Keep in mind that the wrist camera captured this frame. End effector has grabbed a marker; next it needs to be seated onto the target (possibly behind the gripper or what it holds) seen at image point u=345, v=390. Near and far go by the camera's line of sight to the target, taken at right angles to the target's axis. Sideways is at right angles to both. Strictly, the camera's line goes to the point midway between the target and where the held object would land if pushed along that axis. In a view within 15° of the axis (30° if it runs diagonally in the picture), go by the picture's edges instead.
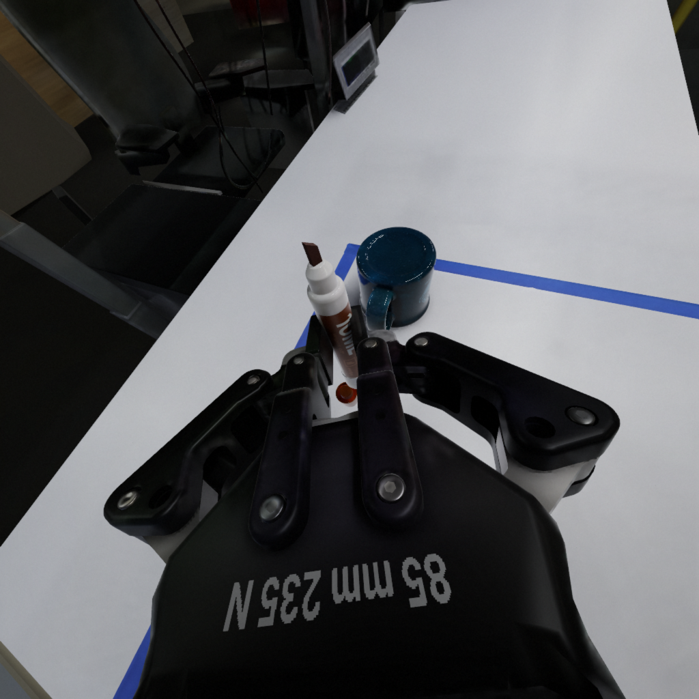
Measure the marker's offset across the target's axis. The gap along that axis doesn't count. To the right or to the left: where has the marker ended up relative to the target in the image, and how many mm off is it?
To the right, 12.5 mm
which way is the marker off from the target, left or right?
right
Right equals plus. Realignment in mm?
-12.5 mm
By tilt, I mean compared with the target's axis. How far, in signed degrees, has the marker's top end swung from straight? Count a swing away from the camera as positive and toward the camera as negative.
+7°
